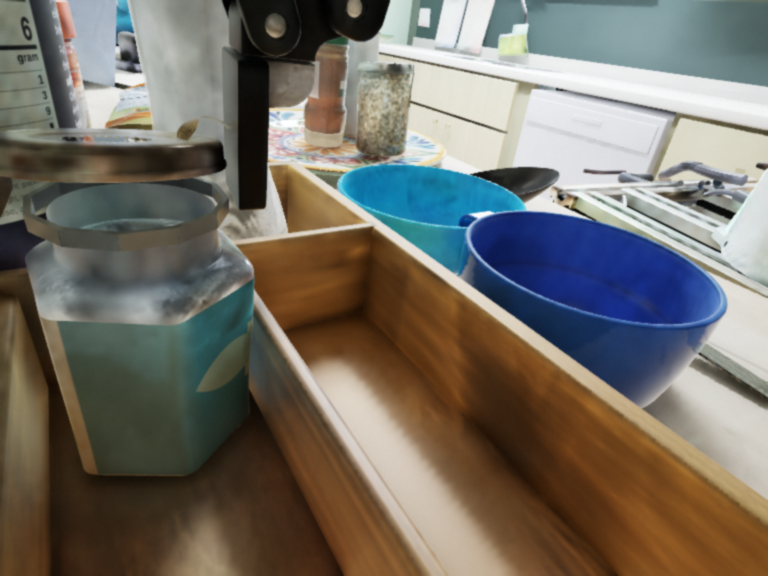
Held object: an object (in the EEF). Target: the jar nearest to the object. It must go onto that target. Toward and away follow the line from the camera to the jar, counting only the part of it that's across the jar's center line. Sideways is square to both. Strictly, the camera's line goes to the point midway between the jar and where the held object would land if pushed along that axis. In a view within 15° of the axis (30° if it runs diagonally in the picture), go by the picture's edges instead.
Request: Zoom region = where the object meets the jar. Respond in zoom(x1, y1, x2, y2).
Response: zoom(0, 60, 380, 440)
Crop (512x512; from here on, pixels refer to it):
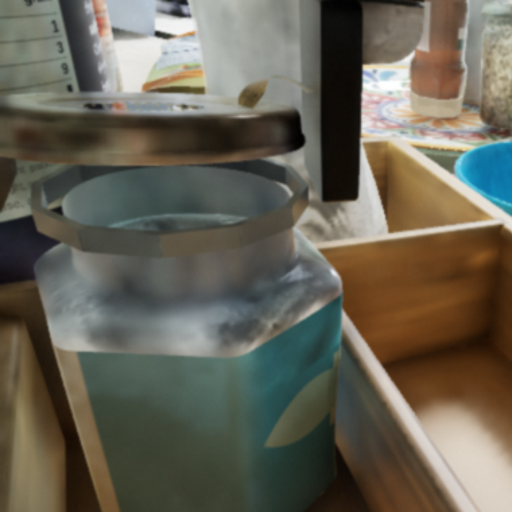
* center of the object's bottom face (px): (159, 142)
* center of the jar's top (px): (179, 184)
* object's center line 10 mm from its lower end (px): (149, 83)
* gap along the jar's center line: 6 mm
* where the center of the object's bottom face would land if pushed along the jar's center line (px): (164, 175)

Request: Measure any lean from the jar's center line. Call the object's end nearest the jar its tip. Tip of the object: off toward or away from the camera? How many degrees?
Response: Toward, 8.9°

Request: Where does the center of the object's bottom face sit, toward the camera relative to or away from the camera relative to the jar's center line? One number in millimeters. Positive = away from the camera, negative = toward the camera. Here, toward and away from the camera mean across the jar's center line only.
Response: 5

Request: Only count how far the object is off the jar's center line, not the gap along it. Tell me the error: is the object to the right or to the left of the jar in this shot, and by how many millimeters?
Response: To the left, 2 millimeters

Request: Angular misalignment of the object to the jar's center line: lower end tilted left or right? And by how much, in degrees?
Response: left, 1.0°
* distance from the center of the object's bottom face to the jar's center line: 5 mm
